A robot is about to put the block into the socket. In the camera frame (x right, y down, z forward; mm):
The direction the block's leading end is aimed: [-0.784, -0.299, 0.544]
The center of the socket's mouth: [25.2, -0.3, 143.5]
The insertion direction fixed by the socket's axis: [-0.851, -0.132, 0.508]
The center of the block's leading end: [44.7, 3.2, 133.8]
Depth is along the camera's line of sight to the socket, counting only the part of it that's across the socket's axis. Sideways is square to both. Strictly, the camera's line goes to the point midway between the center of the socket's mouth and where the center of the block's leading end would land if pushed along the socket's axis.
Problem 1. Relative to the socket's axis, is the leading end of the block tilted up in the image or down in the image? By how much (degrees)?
10° up

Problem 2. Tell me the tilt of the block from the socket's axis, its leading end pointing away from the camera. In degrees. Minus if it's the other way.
3

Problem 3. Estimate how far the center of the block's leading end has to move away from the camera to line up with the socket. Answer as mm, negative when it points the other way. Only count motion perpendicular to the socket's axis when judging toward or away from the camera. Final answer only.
-1.7

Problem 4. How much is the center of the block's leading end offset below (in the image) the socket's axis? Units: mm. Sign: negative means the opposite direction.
0.6
